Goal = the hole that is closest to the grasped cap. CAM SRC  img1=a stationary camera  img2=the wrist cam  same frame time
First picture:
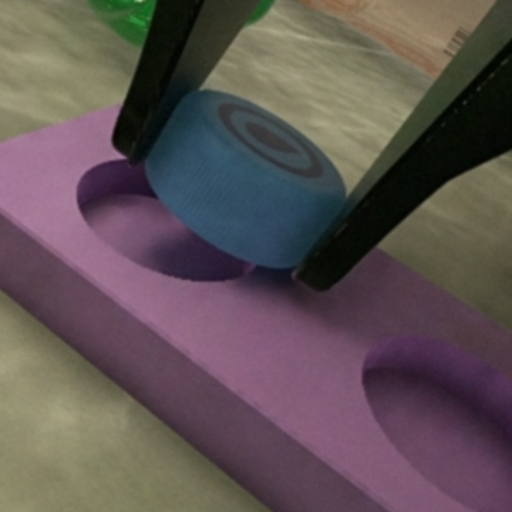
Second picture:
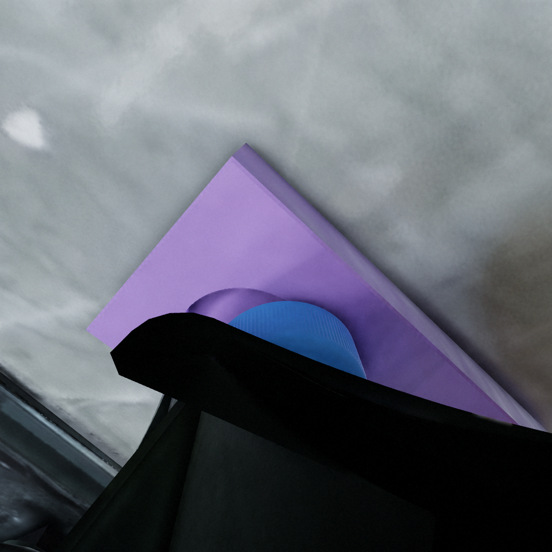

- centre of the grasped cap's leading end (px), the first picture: (227, 204)
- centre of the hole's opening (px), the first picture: (171, 214)
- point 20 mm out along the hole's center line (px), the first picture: (212, 115)
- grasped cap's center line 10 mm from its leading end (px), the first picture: (257, 159)
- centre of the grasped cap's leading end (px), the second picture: (283, 363)
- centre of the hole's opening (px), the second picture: (247, 350)
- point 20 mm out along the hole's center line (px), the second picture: (228, 416)
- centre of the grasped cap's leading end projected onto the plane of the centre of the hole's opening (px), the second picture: (285, 351)
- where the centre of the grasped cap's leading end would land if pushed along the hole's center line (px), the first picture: (218, 222)
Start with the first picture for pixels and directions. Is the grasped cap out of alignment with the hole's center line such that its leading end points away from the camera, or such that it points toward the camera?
toward
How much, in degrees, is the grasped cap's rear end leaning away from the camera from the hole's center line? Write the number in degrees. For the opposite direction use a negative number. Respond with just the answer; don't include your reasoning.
5
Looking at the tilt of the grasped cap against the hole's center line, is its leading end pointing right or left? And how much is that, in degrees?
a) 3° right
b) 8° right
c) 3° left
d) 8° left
d
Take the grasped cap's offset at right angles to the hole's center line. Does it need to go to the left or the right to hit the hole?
left
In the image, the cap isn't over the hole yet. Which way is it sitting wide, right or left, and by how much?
Right, 8.3 mm
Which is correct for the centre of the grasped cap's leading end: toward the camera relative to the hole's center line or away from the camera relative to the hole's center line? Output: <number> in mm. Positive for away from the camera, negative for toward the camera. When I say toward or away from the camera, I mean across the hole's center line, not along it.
4.1
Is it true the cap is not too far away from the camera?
No
